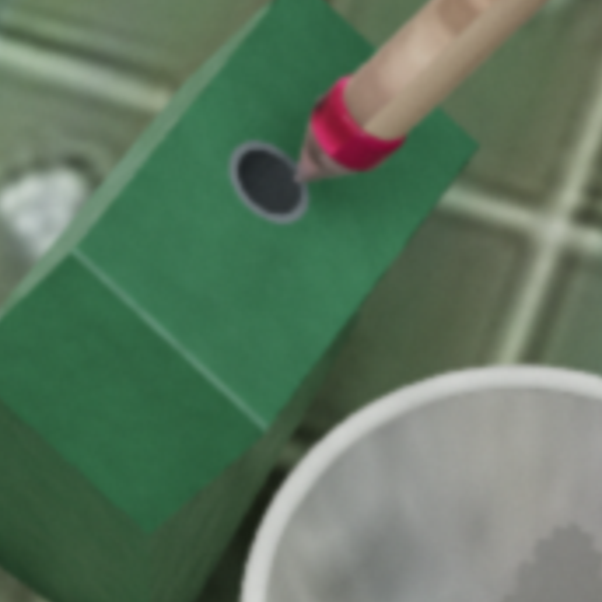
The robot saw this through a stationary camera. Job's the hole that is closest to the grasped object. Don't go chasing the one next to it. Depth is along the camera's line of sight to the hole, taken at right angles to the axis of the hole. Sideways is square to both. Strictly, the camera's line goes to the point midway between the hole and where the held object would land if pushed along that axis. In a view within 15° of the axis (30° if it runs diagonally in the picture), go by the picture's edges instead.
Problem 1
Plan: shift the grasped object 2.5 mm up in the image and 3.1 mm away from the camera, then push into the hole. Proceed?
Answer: Yes. It's already straight, so go ahead.
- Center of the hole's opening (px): (269, 182)
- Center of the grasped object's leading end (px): (297, 180)
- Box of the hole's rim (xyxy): [237, 149, 301, 215]
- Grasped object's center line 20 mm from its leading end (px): (377, 105)
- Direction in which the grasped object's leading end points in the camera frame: [-0.49, 0.49, 0.73]
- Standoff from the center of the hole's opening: 7.0 mm
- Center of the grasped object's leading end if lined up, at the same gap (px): (296, 156)
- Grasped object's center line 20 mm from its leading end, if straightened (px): (378, 105)
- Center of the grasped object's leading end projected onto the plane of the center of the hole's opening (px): (269, 206)
